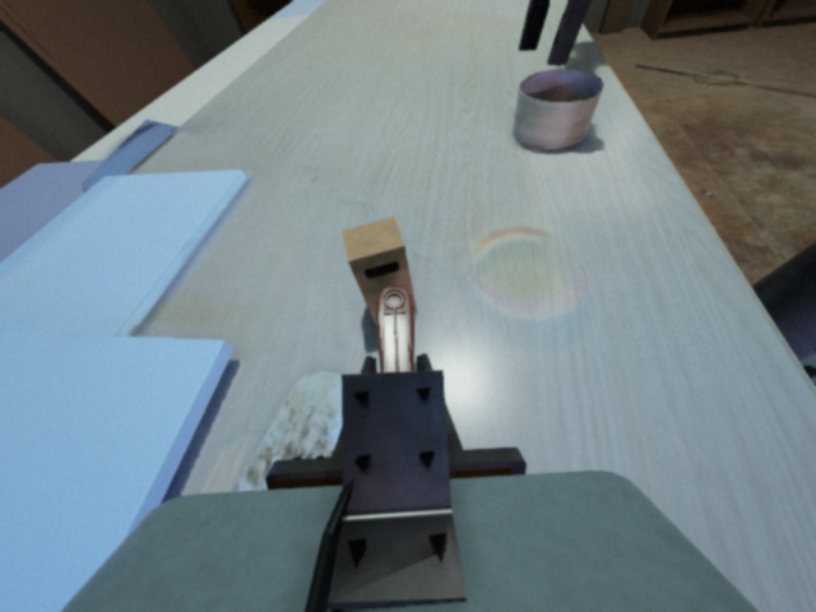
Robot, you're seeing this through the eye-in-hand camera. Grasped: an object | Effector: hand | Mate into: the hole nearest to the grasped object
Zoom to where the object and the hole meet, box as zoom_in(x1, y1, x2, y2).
zoom_in(340, 240, 500, 400)
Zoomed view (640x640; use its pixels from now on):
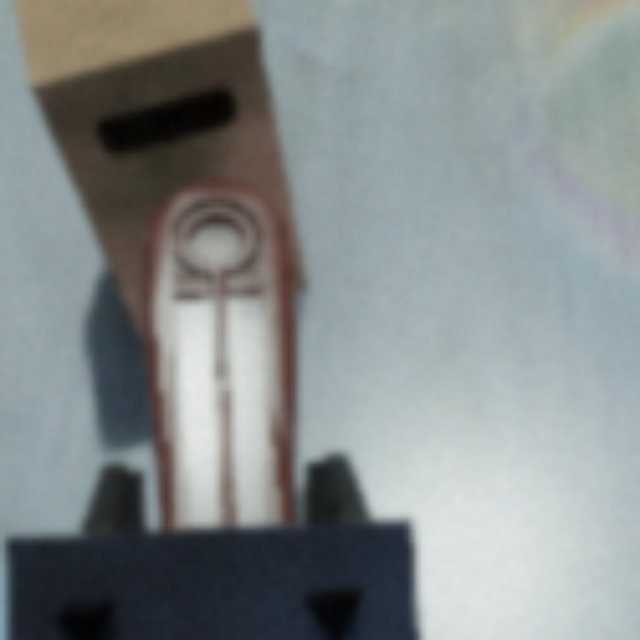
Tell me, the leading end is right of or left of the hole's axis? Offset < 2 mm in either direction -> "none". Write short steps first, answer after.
Leading end at (214, 190), hole at (167, 122)
Gap along the axis ≈ 20.7 mm
Pushed straight in, it lands at (193, 117)
Its miss has a component of 25.8 px right
Scale that way ≈ 4.77 px/mm
Offset = 25.8 / 4.77 = 5.4 mm
Answer: Right
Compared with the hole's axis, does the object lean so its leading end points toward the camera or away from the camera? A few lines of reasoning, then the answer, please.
If it were straight, the object would be seen about 51° from end-on
It's seen about 56° from end-on
Its tail end leans 56 - 51 = 5° away from the camera, so its leading end points toward the camera
Answer: Toward
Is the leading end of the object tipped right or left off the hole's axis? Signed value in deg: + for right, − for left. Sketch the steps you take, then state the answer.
Leading end at (214, 190)
50 mm back along its center line: (223, 421)
If it were straight, that would be at (276, 401)
The difference has a component of 56.2 px left
At about 5.68 px/mm, that's 56.2 / 5.68 = 9.9 mm
Its tail end leans asin(9.9 / 50) = 11° that way, so its leading end points right
Answer: 11
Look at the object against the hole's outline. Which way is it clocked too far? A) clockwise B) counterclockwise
A
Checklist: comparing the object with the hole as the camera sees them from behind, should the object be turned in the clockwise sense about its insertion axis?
No
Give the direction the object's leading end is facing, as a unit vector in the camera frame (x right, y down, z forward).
[-0.06, -0.86, 0.50]
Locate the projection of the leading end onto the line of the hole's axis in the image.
(188, 196)
